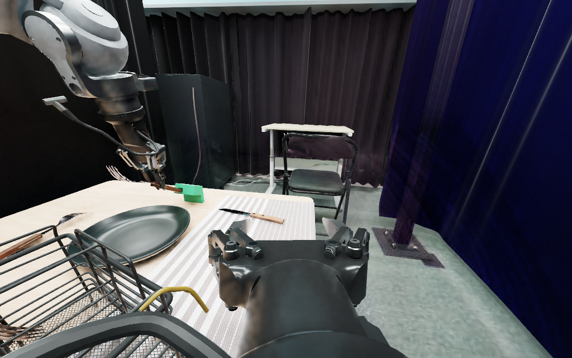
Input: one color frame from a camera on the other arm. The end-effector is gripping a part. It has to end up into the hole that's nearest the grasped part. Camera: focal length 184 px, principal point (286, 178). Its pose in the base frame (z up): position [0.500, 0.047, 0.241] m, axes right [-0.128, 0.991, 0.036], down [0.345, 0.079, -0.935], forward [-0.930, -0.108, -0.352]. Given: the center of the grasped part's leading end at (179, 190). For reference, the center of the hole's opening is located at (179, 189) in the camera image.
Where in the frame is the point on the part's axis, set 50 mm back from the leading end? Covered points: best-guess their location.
(167, 187)
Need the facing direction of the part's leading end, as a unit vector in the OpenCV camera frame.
[0.07, 0.22, 0.97]
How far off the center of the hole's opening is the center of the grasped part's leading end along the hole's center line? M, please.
Hard to tell from this far: about 0.000 to 0.013 m. A closer look would settle it.
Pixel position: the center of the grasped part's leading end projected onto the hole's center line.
(179, 189)
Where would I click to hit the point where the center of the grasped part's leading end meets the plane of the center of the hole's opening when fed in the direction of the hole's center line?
(179, 190)
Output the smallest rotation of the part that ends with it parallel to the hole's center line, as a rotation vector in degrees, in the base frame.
[0, 9, -1]
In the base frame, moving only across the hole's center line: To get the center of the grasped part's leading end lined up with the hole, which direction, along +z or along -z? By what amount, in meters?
Can't tell exactly from this view: probably between 0.002 m -z and 0.012 m +z. I'd look again from closer, or from another side.
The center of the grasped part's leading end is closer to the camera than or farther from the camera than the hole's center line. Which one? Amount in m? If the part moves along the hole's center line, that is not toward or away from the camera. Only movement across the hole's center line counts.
Can't tell exactly from this view: somewhere between 0.003 m closer and 0.011 m farther. A closer look or another angle would help.
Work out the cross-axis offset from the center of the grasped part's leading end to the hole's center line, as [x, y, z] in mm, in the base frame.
[-1.4, 0.4, 3.1]
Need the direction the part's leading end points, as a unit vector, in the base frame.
[-0.83, -0.02, -0.55]
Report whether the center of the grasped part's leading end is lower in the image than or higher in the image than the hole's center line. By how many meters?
Hard to tell from this view: probably between 0.002 m higher and 0.010 m lower. I'd look again from closer, or from another side.
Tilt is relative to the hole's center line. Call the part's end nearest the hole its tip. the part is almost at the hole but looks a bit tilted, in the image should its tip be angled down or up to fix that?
its tip should be angled up.
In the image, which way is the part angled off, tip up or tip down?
Tip down
